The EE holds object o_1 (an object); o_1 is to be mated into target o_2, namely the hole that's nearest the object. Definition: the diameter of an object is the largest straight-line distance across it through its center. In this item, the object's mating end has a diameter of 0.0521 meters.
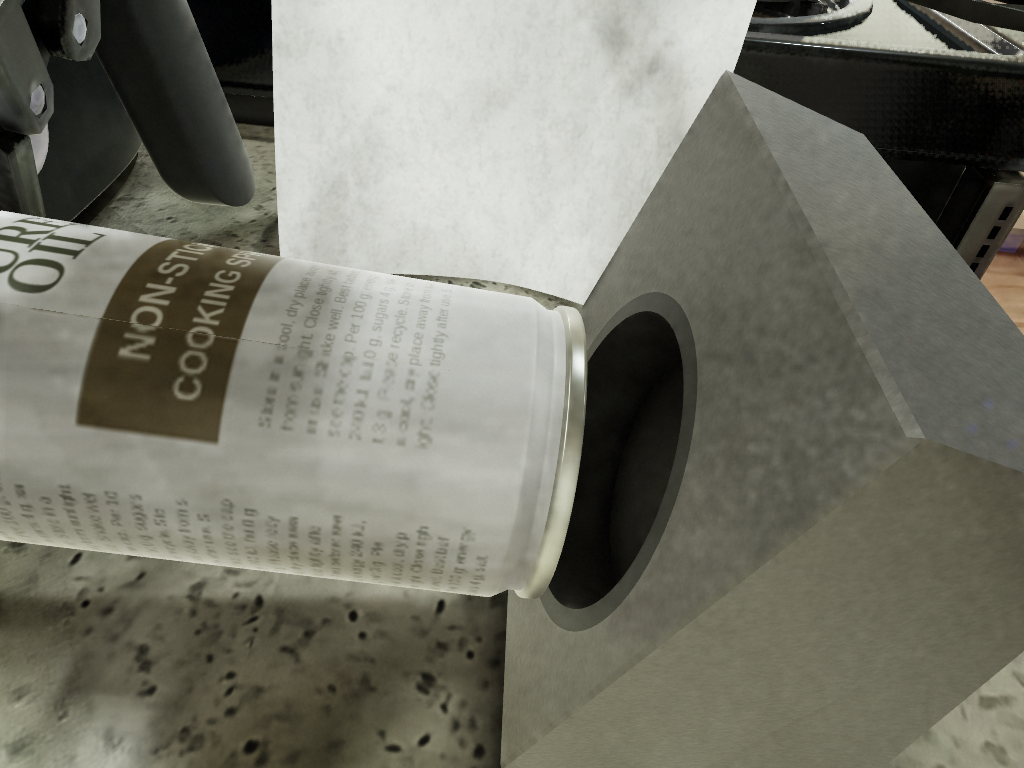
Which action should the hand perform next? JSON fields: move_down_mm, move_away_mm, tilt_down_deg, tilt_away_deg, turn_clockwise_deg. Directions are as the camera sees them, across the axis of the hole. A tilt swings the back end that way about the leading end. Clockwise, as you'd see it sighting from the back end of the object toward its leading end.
{"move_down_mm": -1.7, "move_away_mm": -3.5, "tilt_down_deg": -8, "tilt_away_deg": -8, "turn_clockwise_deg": 0}
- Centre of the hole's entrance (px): [599, 454]
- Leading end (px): [551, 450]
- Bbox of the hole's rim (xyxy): [539, 311, 683, 608]
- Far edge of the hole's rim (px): [553, 441]
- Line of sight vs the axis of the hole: 67.6°
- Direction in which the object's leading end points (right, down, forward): [0.98, 0.15, 0.10]
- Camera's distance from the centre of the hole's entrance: 12.0 cm
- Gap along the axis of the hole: 7.7 mm
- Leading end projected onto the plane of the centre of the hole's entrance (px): [589, 461]
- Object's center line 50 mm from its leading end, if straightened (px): [267, 366]
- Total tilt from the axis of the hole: 11.7°
